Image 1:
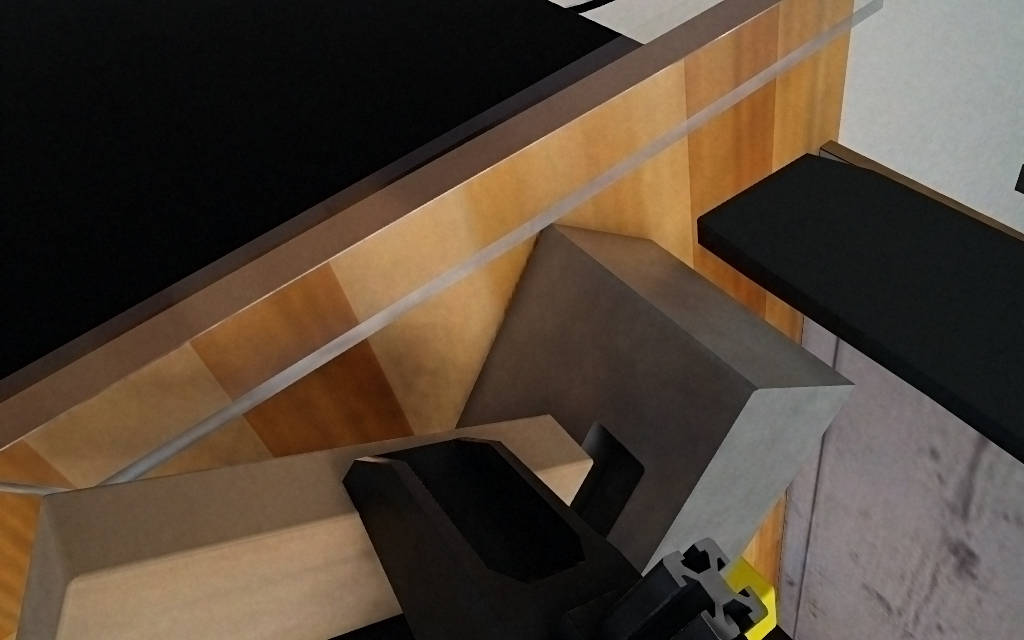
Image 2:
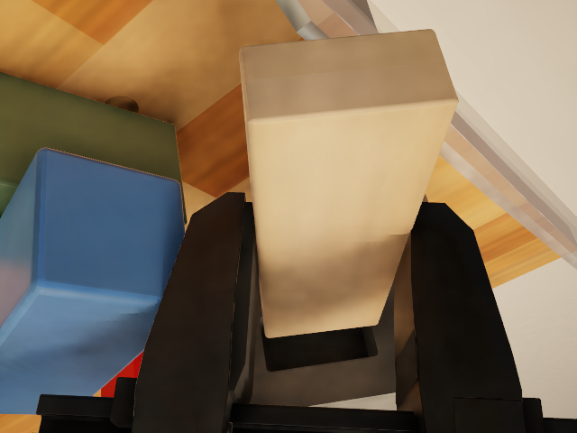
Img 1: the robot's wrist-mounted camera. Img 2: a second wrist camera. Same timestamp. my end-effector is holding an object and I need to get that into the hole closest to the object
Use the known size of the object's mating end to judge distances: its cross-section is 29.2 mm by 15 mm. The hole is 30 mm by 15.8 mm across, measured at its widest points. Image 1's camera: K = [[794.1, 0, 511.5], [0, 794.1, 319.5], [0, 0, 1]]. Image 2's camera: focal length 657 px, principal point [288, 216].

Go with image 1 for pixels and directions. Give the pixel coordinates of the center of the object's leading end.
[543, 491]

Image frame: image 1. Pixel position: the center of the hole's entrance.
[588, 499]

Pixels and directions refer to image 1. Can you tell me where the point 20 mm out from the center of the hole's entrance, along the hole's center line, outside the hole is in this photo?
[517, 511]

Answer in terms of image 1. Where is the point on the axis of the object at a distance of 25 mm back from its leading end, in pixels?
[444, 511]

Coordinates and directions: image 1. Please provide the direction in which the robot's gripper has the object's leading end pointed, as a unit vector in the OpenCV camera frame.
[0.73, 0.00, 0.68]

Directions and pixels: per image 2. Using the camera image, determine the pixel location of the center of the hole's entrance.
[317, 336]

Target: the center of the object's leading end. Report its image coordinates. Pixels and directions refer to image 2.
[318, 306]

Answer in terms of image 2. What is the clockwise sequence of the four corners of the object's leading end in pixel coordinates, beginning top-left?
[259, 287], [368, 274], [378, 325], [265, 339]

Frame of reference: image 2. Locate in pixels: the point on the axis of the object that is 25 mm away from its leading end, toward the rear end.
[322, 262]

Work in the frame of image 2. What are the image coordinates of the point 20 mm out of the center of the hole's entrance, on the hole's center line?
[322, 303]

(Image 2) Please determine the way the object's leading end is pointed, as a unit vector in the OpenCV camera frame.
[0.00, 0.52, 0.86]

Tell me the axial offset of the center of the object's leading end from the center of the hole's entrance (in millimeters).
10.1

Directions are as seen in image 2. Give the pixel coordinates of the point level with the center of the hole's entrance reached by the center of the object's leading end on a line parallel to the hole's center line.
[316, 322]

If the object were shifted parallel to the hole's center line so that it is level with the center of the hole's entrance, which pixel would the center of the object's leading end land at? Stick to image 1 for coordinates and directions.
[577, 485]

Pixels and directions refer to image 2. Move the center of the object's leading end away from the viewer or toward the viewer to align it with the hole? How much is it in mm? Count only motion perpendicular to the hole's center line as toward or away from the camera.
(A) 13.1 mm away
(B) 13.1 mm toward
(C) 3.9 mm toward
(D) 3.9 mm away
C

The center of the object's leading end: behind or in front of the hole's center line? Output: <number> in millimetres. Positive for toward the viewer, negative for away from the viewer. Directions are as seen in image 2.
-3.9

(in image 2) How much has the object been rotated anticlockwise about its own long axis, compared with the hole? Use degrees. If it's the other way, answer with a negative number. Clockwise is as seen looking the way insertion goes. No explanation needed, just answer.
-2

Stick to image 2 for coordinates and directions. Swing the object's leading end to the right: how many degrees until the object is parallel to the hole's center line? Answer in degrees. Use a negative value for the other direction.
-1

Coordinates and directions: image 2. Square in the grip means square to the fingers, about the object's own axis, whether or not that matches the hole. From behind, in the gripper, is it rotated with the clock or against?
against

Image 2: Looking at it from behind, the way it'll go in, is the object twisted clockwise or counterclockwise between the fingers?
counterclockwise

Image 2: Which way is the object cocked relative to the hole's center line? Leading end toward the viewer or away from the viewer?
away

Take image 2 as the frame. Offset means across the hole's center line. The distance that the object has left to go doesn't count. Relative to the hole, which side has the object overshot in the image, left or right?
Left

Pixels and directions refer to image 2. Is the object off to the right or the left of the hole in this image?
The left
